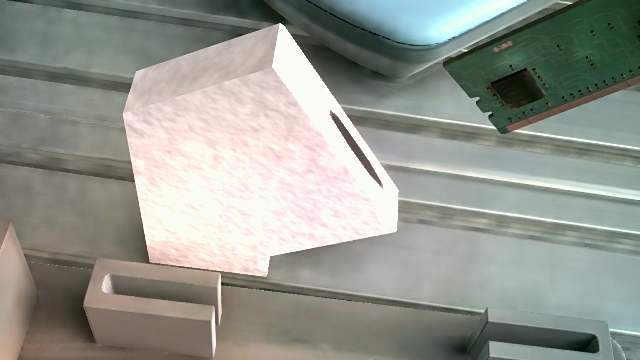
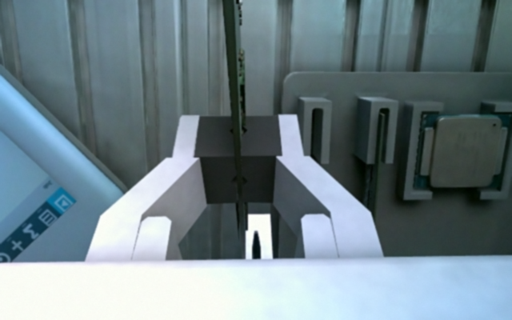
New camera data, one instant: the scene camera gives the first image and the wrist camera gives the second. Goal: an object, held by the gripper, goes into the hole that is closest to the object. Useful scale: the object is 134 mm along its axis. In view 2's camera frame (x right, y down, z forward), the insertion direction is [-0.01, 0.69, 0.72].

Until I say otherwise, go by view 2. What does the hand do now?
Swing the object's back end 11° away from the viewer, pivoting on its leading end. Move the object 5.9 mm to the right and 2.1 mm away from the viewer. Then slide it straight in.

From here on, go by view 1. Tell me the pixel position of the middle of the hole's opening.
(357, 151)

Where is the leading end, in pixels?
(473, 100)

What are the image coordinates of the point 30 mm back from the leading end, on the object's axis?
(587, 53)

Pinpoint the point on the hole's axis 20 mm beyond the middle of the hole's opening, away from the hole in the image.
(427, 134)

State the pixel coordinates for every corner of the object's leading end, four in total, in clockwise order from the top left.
(442, 62), (501, 131), (501, 135), (442, 66)

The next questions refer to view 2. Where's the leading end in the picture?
(244, 227)

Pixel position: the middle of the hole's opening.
(256, 260)

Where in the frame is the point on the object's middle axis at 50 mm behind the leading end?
(241, 167)

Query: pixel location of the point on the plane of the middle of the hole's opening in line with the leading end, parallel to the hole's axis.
(244, 264)

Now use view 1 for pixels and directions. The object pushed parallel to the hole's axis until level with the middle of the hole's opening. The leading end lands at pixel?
(356, 130)

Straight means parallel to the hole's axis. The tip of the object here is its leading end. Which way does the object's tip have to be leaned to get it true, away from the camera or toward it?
Toward
